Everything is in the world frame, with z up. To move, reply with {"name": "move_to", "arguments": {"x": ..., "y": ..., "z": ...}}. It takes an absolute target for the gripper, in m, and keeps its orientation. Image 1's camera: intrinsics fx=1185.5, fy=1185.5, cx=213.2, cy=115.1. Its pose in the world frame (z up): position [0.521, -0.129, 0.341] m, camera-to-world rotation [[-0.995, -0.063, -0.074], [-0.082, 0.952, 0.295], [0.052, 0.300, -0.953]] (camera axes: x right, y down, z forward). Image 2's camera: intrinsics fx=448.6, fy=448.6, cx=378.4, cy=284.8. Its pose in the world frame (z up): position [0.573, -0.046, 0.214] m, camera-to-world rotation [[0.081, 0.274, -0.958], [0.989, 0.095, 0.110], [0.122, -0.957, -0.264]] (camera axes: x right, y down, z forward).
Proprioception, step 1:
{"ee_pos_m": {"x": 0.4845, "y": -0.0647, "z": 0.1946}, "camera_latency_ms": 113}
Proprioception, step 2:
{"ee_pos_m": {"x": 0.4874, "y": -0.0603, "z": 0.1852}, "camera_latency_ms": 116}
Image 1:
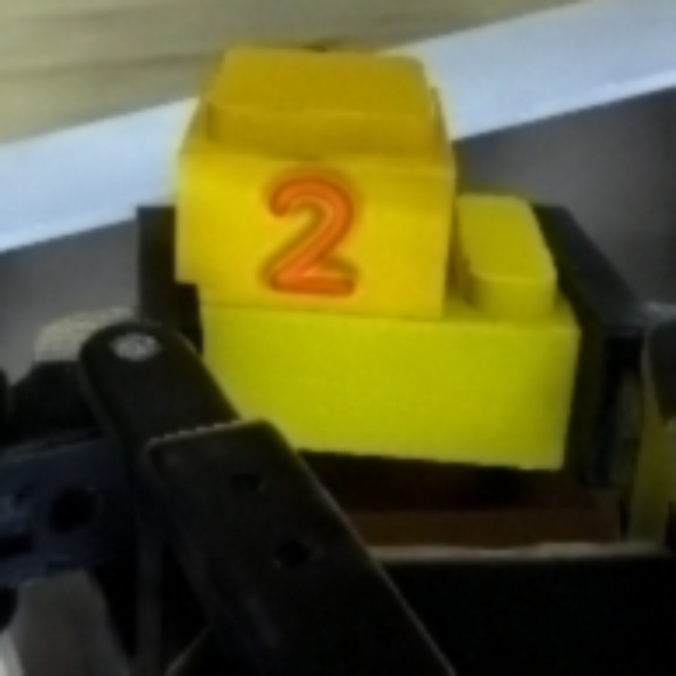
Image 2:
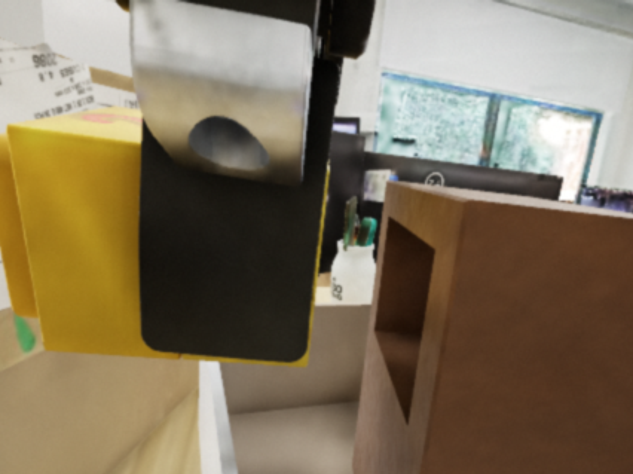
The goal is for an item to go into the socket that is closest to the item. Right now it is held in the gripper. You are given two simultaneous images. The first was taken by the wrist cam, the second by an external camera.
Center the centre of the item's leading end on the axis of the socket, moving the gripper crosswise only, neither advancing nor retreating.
{"name": "move_to", "arguments": {"x": 0.4773, "y": -0.0609, "z": 0.1685}}
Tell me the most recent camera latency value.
116 ms
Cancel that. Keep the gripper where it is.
{"name": "move_to", "arguments": {"x": 0.4874, "y": -0.0603, "z": 0.1852}}
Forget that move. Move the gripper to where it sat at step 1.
{"name": "move_to", "arguments": {"x": 0.4845, "y": -0.0647, "z": 0.1946}}
